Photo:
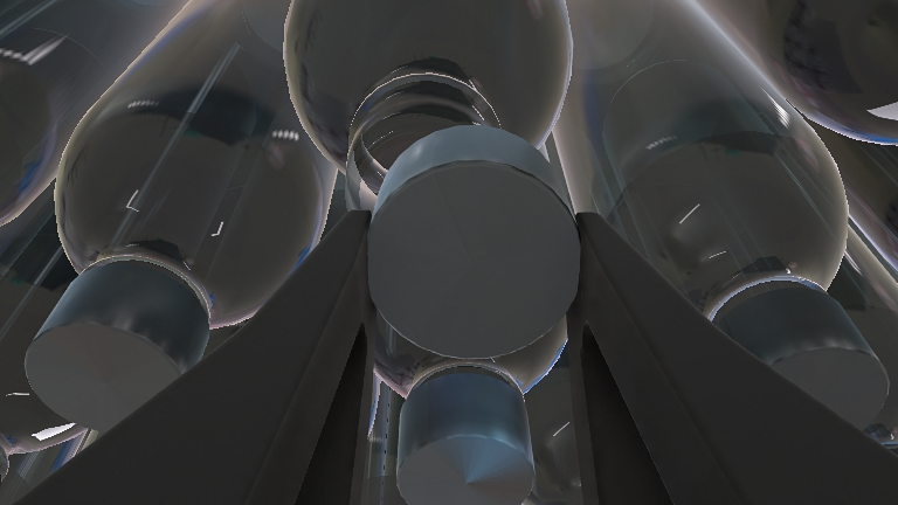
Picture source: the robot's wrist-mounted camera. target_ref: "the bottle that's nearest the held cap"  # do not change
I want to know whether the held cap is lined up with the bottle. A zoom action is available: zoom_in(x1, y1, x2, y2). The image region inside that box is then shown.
zoom_in(270, 10, 650, 390)
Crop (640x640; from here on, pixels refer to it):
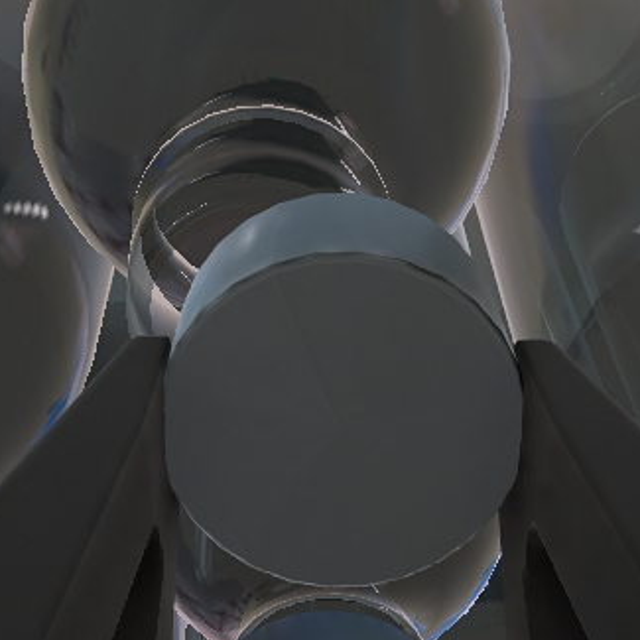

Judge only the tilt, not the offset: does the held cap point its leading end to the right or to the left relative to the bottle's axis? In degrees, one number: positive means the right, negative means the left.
+1

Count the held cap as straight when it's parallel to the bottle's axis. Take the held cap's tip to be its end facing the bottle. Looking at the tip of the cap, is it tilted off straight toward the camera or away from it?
Away

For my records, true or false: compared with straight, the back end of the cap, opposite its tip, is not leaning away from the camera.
True
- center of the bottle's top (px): [260, 315]
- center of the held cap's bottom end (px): [338, 349]
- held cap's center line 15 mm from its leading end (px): [341, 422]
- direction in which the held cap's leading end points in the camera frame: [0.01, -0.41, 0.91]
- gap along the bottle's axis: 6 mm
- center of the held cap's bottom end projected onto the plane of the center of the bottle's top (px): [336, 314]
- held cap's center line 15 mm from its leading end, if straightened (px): [345, 454]
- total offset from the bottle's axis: 7 mm
